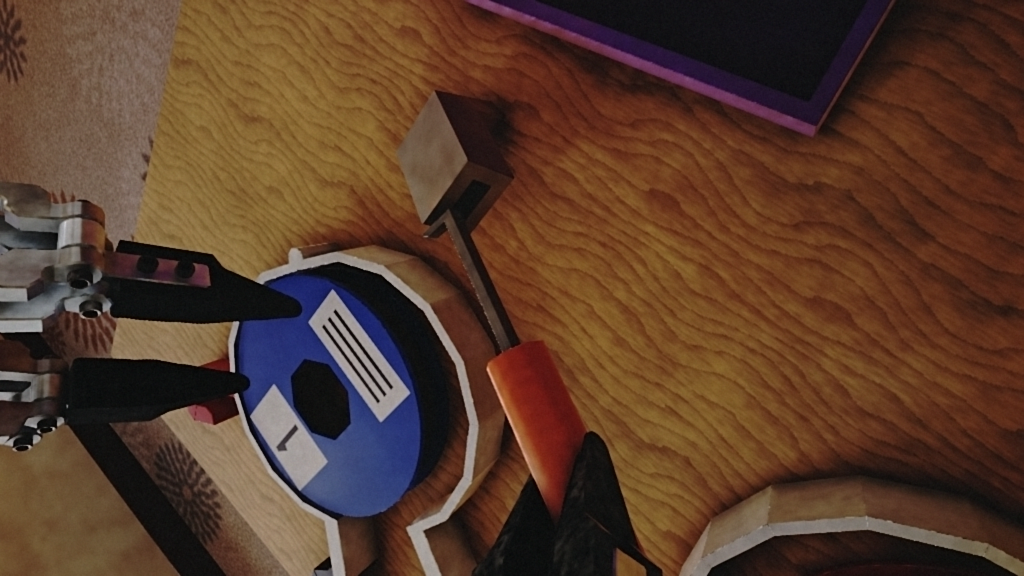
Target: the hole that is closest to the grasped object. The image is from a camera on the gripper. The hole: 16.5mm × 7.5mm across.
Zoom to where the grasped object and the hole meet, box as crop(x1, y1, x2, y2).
crop(290, 110, 570, 390)
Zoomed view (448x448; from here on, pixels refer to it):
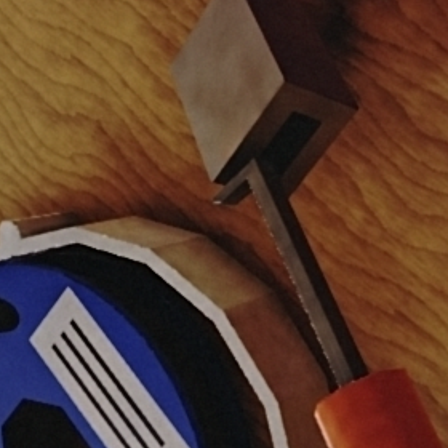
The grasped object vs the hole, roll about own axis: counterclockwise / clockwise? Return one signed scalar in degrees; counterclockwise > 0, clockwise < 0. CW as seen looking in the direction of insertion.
-6
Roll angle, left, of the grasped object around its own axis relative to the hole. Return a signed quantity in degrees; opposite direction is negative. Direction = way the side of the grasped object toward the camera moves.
-6
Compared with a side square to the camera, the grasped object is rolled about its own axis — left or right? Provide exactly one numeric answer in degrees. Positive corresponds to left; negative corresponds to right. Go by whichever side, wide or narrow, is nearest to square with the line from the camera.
36
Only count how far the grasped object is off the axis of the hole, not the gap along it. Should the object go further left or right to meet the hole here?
right
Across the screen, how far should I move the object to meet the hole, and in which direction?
11 mm to the right
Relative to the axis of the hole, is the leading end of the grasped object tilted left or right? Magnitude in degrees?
Left, 2°
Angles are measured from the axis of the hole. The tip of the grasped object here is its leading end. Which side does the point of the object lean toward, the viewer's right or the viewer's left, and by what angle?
The viewer's left, 2°
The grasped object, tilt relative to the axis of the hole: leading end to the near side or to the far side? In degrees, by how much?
Near side, 15°
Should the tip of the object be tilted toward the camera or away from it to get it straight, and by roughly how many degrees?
Away from the camera, 15°
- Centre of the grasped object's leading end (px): (240, 178)
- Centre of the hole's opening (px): (285, 147)
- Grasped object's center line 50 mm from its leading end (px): (339, 403)
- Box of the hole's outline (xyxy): [248, 111, 322, 180]
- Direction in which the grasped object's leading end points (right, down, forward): [-0.41, -0.85, 0.33]
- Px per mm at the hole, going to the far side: 3.6
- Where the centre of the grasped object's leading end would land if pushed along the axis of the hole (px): (238, 173)
